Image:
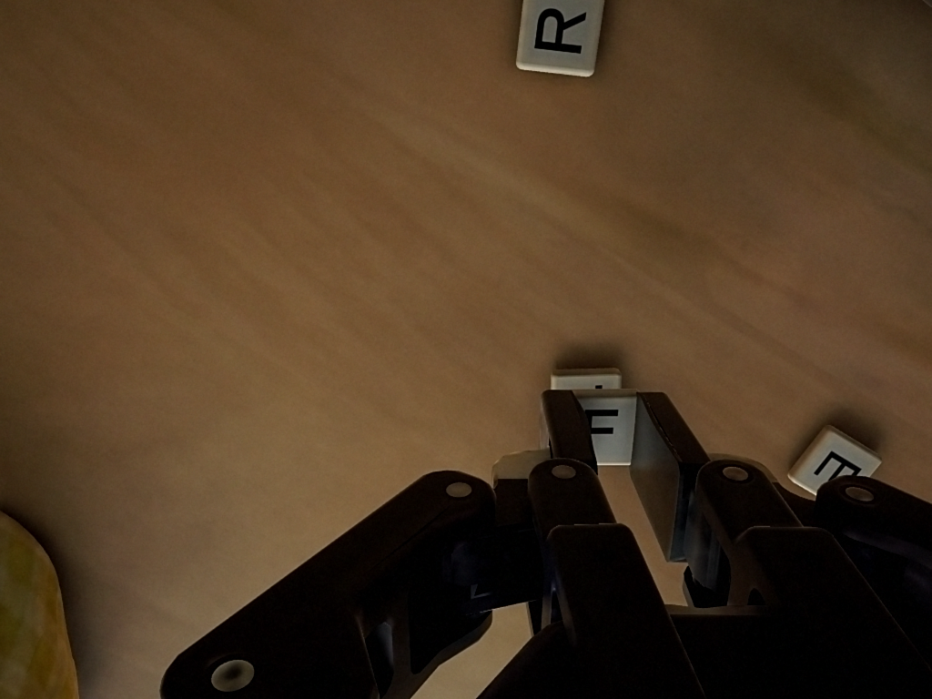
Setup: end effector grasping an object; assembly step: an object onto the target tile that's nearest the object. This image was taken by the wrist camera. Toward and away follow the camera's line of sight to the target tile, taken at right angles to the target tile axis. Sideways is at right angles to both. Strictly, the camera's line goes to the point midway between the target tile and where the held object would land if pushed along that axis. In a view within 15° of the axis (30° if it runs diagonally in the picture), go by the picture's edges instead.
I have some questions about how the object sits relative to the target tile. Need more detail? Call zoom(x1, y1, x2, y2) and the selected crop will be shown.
zoom(470, 300, 660, 490)
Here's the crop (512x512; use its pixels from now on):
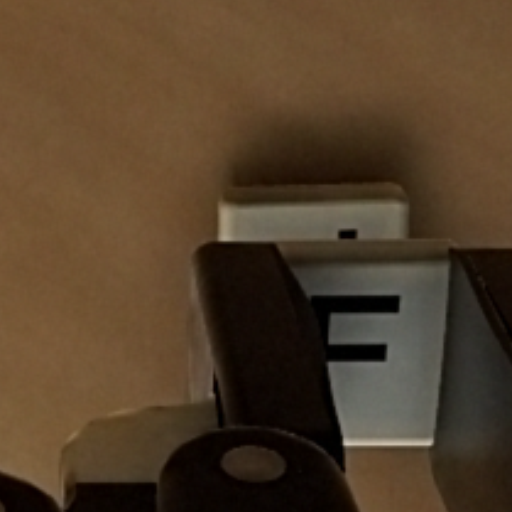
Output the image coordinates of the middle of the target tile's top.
(315, 284)
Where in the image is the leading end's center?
(345, 333)
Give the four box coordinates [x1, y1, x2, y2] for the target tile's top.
[221, 191, 412, 374]
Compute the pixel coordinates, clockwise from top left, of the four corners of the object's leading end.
(243, 235), (459, 234), (443, 427), (234, 428)
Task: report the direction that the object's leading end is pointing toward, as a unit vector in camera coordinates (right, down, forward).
[0.00, -0.35, 0.94]
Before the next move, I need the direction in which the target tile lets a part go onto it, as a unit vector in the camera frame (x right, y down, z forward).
[0.00, -0.28, 0.96]
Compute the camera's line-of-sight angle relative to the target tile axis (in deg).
23
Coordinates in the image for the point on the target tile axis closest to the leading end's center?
(358, 377)
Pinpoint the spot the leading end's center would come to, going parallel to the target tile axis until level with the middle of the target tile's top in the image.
(303, 244)
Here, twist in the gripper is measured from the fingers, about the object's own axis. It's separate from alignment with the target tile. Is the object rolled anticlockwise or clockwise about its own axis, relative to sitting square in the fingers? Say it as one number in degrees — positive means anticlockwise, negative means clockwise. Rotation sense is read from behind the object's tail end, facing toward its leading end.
1
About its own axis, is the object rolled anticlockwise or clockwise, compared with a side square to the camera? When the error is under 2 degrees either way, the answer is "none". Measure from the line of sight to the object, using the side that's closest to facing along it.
Clockwise
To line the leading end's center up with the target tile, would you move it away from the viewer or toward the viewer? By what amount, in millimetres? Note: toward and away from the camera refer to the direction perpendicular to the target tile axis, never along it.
4.4 mm away
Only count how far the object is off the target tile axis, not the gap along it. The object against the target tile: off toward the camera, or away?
toward the camera
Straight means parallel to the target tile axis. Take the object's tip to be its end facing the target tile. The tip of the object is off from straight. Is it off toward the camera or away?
toward
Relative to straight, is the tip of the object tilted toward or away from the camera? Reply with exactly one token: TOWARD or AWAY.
TOWARD
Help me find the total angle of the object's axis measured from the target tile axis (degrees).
4
